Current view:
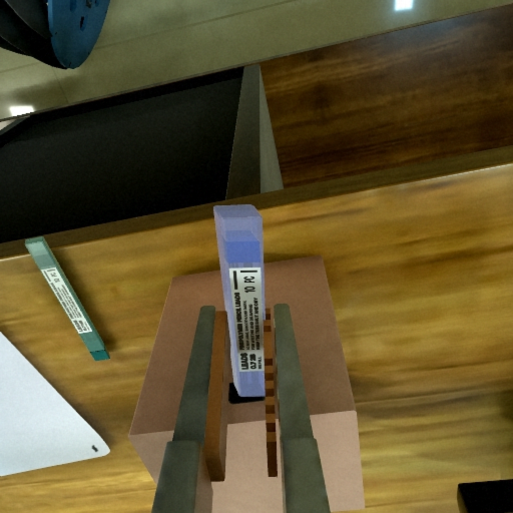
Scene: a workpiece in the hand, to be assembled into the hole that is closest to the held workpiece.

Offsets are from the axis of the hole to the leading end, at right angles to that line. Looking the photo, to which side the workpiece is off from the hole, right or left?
Right
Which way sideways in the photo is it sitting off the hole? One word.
right
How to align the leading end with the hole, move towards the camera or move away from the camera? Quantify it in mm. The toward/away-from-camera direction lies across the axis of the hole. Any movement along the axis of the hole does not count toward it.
away, 3.5 mm
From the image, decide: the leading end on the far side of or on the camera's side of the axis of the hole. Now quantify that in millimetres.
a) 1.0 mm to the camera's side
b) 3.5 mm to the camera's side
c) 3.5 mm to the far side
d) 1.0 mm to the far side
b
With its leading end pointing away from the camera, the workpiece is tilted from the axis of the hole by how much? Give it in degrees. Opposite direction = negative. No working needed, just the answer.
8
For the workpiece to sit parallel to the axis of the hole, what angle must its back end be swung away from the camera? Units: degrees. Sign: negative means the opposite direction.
8
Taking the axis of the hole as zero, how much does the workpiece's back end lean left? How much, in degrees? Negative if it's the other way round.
-7
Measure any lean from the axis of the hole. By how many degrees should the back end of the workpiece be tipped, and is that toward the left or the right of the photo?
7°, toward the left.
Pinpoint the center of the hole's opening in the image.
[244, 391]
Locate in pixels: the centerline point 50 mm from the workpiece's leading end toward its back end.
[241, 274]
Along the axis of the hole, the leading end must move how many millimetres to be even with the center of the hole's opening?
4.2 mm
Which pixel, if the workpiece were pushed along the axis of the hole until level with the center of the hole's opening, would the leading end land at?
[253, 397]
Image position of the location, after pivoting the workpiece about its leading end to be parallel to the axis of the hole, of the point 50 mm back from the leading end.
[212, 262]
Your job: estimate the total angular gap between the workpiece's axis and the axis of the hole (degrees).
11 deg
